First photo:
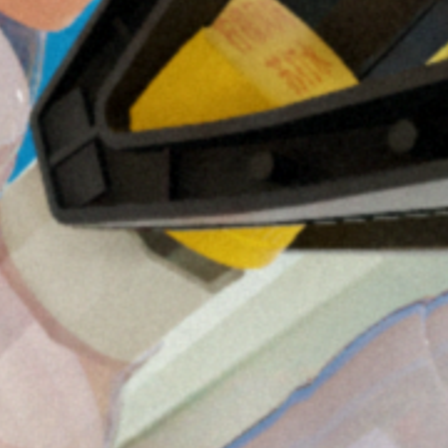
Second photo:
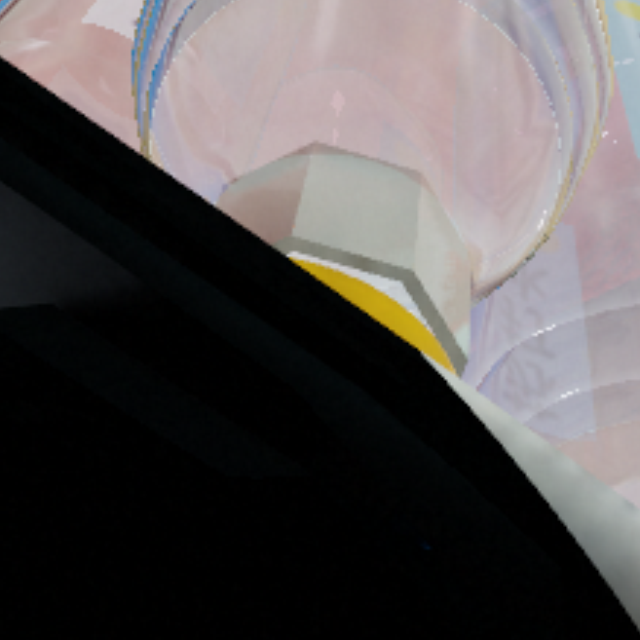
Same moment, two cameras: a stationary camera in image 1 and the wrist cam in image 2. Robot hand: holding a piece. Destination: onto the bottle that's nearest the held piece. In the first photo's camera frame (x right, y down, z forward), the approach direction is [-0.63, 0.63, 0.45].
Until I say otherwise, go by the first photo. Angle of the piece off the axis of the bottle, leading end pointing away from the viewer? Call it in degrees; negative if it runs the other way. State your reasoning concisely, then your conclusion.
If it were straight, the piece would be seen about 66° from end-on
It's seen about 68° from end-on
Its rear end leans 68 - 66 = 2° away from the viewer, so its leading end points toward the viewer
=> -2
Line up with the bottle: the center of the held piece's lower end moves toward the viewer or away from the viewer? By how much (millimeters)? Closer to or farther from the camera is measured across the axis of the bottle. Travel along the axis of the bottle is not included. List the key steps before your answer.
The first photo: leading end at (170, 164), bottle at (162, 199)
The second photo: leading end at (276, 398), bottle at (314, 365)
Let g be the gap along the axis, d the offset away from the first photo's camera, and s the offset downward in the first photo
s ≈ -2.4 mm
In the first photo it looks 3.2 mm out along the axis: 0.91 g + 0.42 d = 3.2
In the second photo it looks -2.6 mm across the axis (right is positive): -1.0 d = -2.6
Solving: g = 2.3 mm, d = 2.6 mm
=> 2.6 mm toward
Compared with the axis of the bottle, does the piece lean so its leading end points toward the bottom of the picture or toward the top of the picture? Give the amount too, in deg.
6 deg down
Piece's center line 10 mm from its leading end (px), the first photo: (226, 103)
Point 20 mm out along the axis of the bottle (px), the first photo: (291, 89)
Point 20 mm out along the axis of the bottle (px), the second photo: (279, 541)
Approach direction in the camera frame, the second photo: [0.15, -0.59, 0.80]
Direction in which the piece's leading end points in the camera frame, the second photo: [0.20, -0.66, 0.73]
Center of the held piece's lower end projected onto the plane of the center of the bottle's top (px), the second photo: (280, 380)
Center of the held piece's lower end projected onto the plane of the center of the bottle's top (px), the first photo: (156, 177)
